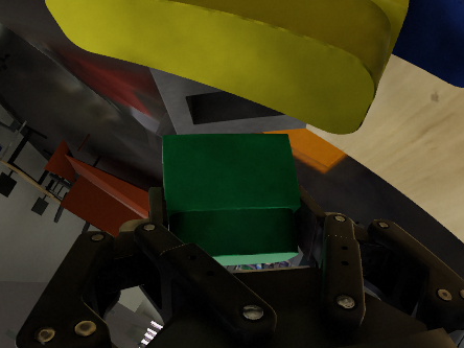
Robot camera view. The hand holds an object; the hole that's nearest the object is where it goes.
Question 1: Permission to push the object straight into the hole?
No. Roll the object 13 degrees counterclockwise, as seen from its back end. Move the object 14 mm right and 18 mm farther from the camera. Then slide it straight in.
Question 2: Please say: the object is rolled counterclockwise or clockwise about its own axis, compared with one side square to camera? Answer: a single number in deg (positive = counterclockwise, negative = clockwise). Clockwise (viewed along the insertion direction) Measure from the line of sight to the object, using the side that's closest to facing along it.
-12
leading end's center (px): (222, 148)
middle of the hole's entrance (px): (242, 105)
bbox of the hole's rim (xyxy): [185, 84, 296, 125]
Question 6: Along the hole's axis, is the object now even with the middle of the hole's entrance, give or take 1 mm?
no
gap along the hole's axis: 37 mm
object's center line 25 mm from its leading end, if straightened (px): (227, 193)
